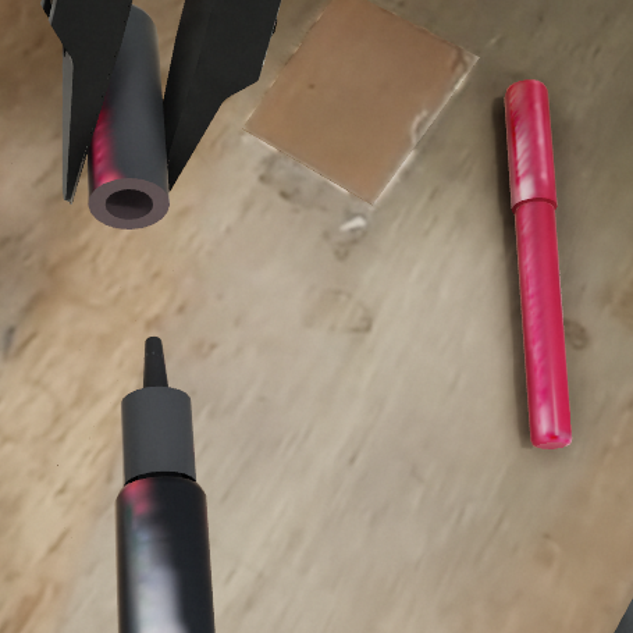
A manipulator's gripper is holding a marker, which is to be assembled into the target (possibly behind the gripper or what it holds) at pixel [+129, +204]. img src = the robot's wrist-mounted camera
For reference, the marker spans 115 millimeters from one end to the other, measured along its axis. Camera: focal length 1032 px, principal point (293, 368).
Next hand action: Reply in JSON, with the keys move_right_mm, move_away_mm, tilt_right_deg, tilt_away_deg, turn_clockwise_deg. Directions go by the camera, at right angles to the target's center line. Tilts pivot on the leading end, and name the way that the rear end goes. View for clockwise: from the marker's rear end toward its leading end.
{"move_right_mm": -3.1, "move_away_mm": 3.4, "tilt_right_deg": 0, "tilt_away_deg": -1, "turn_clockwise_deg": 0}

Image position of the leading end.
(153, 339)

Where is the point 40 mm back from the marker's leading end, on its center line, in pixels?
(163, 561)

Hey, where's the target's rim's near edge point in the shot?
(128, 189)

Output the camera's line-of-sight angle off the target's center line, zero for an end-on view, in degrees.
51°

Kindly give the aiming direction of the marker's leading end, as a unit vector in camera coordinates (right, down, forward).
[-0.11, -0.87, 0.48]

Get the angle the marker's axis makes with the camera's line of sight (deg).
59°

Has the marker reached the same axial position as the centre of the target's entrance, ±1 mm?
No

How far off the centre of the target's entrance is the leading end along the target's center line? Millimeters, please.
33 mm

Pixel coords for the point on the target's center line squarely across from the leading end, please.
(135, 350)

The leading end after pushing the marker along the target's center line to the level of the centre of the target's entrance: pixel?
(145, 192)
